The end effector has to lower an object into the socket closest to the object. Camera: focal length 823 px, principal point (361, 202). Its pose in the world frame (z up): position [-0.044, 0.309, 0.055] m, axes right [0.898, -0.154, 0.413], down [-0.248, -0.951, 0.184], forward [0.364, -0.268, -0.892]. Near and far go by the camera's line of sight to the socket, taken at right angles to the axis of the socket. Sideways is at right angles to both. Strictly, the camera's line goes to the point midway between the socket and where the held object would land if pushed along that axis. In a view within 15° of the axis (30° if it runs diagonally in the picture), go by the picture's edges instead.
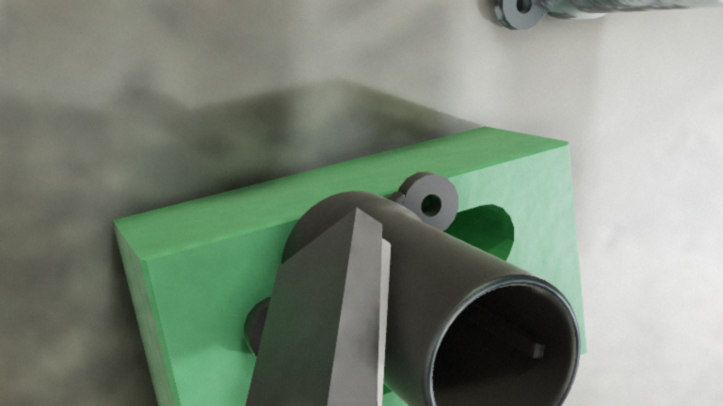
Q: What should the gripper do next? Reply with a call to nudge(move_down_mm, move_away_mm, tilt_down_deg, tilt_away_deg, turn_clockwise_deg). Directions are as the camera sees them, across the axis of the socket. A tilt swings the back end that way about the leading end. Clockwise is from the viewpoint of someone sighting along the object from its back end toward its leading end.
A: nudge(0.5, 15.7, -1, 0, 0)
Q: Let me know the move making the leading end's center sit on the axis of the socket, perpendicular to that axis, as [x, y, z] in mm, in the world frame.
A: [10.7, -11.5, 0.0]
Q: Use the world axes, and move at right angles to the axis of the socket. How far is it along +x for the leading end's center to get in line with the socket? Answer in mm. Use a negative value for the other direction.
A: 10.7
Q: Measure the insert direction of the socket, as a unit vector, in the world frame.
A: [0.00, 0.00, -1.00]
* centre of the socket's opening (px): (414, 305)
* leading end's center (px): (350, 262)
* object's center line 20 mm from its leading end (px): (407, 300)
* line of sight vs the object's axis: 28 deg
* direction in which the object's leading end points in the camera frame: [-0.41, -0.20, 0.89]
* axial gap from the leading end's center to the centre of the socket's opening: 1.3 mm
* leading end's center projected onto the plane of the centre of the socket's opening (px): (347, 260)
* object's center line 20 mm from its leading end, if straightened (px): (407, 298)
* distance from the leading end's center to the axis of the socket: 15.7 mm
